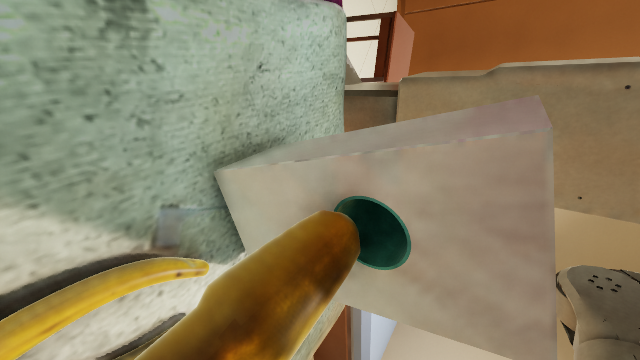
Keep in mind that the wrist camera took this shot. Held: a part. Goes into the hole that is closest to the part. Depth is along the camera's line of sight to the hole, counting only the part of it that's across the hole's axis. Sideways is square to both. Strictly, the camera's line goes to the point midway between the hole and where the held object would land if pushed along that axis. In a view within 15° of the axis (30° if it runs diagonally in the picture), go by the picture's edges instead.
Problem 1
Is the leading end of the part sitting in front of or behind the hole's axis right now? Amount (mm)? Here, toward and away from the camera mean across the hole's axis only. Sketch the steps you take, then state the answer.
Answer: Leading end at (345, 225), hole at (368, 234)
Gap along the axis ≈ 4.7 mm
Pushed straight in, it lands at (352, 218)
Its miss has a component of 1.4 px toward the viewer
Scale that way ≈ 2.13 px/mm
Offset = 1.4 / 2.13 = 0.7 mm
Answer: in front, 0.7 mm
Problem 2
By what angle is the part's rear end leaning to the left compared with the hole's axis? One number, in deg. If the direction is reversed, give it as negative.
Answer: 2
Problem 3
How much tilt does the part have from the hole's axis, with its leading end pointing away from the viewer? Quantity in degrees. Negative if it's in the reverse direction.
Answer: -13
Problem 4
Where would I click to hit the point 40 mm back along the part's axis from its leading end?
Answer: (244, 324)
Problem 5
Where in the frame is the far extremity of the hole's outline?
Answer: (350, 252)
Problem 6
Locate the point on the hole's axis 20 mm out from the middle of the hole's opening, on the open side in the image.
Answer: (336, 272)
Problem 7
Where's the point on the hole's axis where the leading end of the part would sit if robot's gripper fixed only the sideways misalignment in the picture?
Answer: (361, 241)
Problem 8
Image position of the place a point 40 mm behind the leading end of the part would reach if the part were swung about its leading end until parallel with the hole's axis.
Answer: (252, 320)
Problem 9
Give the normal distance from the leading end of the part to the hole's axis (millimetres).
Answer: 7.4 mm
